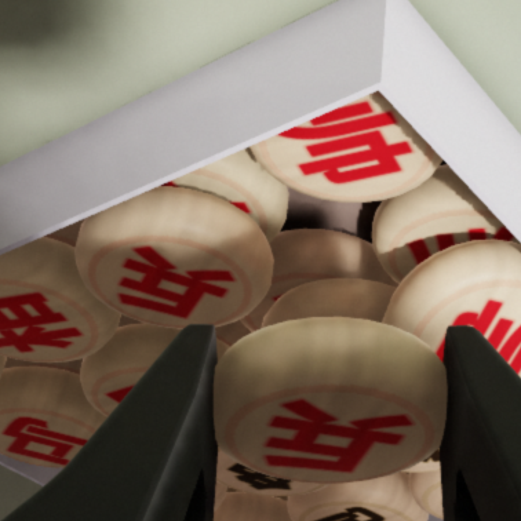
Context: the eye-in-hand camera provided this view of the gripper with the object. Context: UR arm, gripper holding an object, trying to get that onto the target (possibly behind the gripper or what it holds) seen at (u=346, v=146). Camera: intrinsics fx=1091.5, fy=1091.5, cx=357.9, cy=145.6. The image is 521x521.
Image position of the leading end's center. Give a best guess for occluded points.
(329, 371)
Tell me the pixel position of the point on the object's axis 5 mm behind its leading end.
(329, 412)
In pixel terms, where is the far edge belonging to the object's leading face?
(325, 426)
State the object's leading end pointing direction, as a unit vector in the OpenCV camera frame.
[-0.02, -0.74, 0.67]
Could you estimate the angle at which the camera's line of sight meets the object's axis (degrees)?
60
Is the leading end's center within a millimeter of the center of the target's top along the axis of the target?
no
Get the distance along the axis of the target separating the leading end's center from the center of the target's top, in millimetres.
28.9
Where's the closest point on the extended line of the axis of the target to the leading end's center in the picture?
(327, 350)
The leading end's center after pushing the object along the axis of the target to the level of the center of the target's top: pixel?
(347, 168)
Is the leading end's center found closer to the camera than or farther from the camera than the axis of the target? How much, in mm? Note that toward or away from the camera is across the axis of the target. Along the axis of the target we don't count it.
4.3 mm farther
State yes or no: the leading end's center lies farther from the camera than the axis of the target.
yes
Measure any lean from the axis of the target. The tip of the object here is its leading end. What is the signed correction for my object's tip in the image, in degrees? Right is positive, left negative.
4°
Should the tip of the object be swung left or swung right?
It should be swung right.
